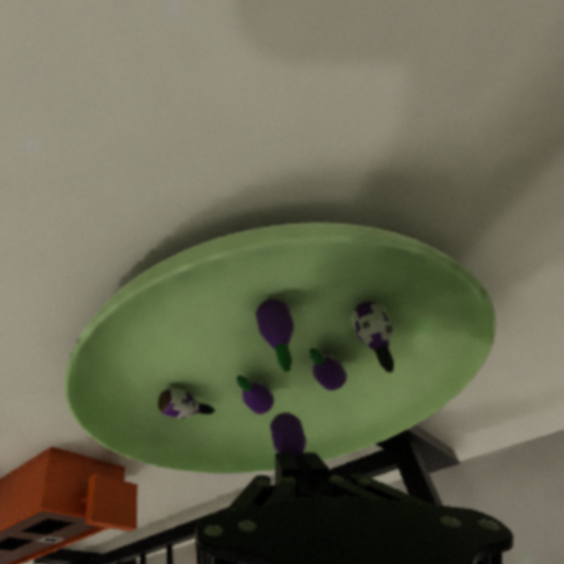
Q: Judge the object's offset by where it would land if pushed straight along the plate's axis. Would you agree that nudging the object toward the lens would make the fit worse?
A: No
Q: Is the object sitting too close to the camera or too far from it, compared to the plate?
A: Too far
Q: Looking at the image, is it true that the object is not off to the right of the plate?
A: No
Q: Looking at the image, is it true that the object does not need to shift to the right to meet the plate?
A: Yes
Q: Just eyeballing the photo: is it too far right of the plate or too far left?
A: It's too far right.
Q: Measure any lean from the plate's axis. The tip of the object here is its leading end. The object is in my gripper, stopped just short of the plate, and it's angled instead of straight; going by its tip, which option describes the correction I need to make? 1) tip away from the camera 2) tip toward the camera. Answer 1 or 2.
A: 2
